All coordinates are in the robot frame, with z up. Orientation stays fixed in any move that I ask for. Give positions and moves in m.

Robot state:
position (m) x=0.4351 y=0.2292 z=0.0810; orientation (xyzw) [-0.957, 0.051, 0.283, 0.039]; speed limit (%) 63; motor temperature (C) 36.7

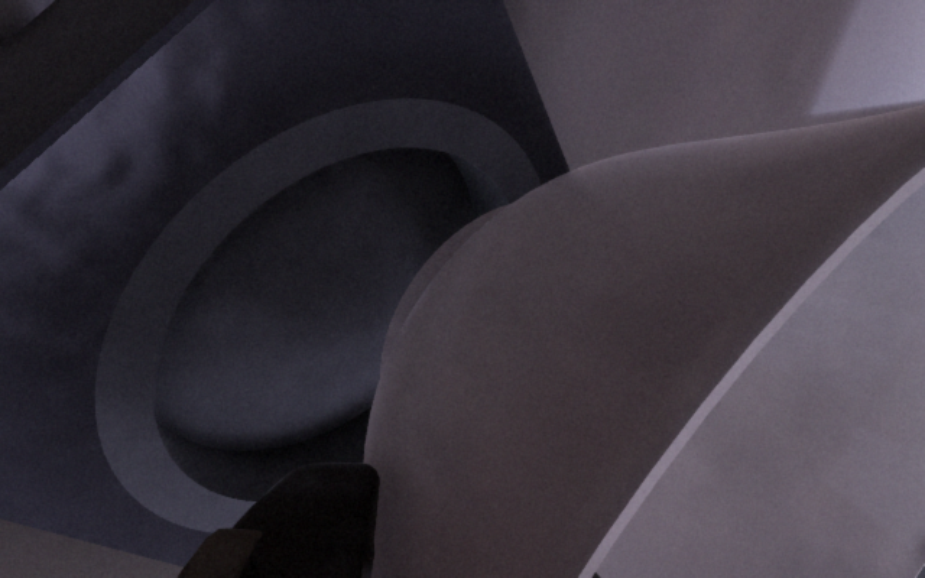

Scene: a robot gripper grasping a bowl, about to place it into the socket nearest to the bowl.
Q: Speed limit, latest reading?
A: 63%
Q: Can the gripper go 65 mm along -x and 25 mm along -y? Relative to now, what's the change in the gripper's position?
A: x=-0.0650 y=-0.0250 z=0.0000
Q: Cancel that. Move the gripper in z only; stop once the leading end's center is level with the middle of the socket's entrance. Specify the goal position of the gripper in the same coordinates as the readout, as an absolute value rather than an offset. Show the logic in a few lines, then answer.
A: Now at x=0.4351 y=0.2292 z=0.0810
Move by x=0.0000 y=0.0000 z=-0.0187
x: 0.4351 + 0.0000 = 0.4351
y: 0.2292 + 0.0000 = 0.2292
z: 0.0810 - 0.0187 = 0.0623
Answer: x=0.4351 y=0.2292 z=0.0623
